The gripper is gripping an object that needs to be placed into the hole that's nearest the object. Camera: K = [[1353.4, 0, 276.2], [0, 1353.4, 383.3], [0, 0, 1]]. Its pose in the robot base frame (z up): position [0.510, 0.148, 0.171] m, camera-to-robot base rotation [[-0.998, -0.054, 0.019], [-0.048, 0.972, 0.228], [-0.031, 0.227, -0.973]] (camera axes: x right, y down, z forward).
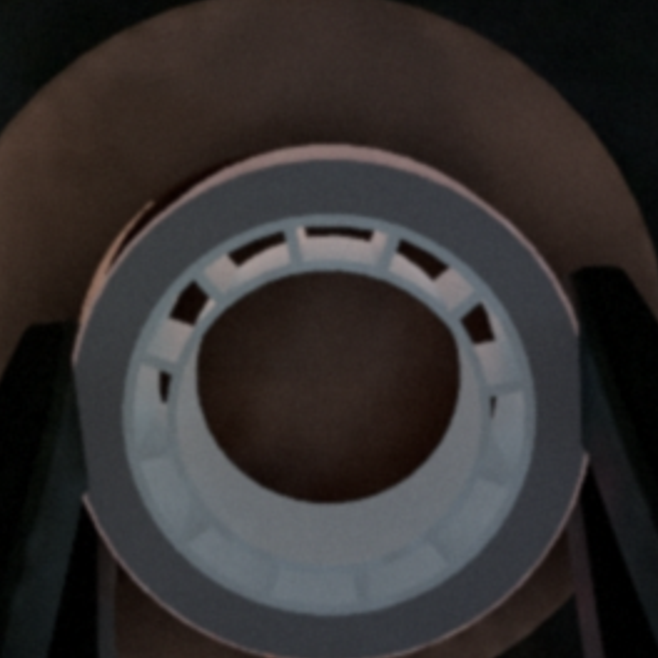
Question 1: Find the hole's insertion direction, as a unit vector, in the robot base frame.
[0.00, 0.00, -1.00]

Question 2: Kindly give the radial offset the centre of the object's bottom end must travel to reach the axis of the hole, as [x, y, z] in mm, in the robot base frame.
[3.2, 2.1, 0.0]

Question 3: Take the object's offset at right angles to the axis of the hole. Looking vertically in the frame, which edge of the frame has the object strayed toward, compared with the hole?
The top edge

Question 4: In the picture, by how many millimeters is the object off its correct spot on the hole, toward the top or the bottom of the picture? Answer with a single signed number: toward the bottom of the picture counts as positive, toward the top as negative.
-1.9 mm

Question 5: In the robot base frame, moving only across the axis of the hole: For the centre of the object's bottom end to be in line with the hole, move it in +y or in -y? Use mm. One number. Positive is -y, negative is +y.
-2.1

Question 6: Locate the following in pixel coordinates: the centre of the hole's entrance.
[295, 373]

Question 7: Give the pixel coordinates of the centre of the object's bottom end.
[327, 377]

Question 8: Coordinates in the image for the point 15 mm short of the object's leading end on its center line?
[328, 414]

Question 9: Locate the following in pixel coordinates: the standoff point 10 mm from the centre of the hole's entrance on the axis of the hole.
[293, 396]

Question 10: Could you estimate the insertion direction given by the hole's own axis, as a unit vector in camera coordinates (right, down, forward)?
[0.03, -0.23, 0.97]

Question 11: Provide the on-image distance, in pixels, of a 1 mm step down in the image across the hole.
9.4

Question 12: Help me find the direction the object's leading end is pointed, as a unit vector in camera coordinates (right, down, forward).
[0.04, -0.22, 0.98]

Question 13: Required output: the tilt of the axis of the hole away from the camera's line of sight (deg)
12.7 deg

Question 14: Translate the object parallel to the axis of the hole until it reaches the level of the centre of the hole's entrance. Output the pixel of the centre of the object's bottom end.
[327, 355]
